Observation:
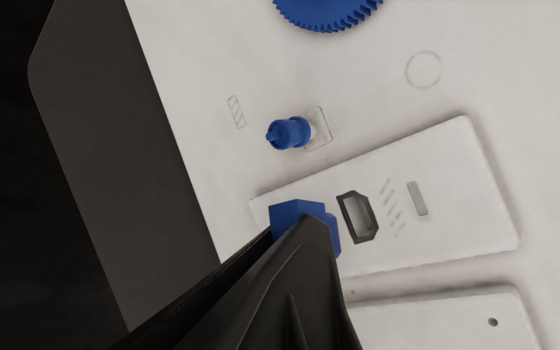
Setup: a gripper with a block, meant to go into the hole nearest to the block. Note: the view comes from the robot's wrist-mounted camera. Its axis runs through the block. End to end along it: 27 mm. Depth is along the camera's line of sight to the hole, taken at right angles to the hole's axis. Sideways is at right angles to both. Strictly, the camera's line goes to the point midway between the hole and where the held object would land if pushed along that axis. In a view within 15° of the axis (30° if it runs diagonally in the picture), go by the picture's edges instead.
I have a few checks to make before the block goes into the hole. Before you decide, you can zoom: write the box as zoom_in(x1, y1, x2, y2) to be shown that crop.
zoom_in(250, 140, 400, 290)
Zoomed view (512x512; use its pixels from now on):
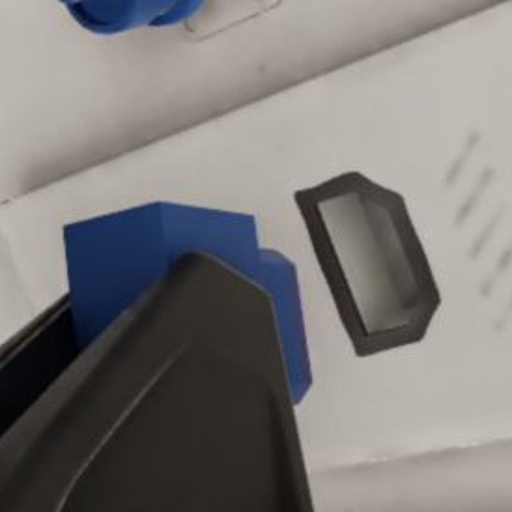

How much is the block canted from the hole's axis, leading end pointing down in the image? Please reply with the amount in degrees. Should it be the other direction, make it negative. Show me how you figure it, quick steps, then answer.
Leading end at [272, 328]
10 mm back along its center line: [221, 327]
If it were straight, that would be at [223, 359]
The difference has a component of 28.1 px up in the image
At about 10.0 px/mm, that's 28.1 / 10.0 = 2.8 mm
Its rear end leans asin(2.8 / 10) = 16° that way, so its leading end points down in the image
Answer: 16

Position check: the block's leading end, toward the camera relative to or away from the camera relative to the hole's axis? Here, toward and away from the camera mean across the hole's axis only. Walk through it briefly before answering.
Leading end at [272, 328], hole at [371, 261]
Gap along the axis ≈ 31.7 mm
Pushed straight in, it lands at [396, 251]
Its miss has a component of 27.3 px toward the camera
Scale that way ≈ 6.8 px/mm
Offset = 27.3 / 6.8 = 4.0 mm
Answer: toward
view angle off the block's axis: 31°
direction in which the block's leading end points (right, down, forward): [0.62, 0.14, 0.77]
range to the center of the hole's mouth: 17.0 cm
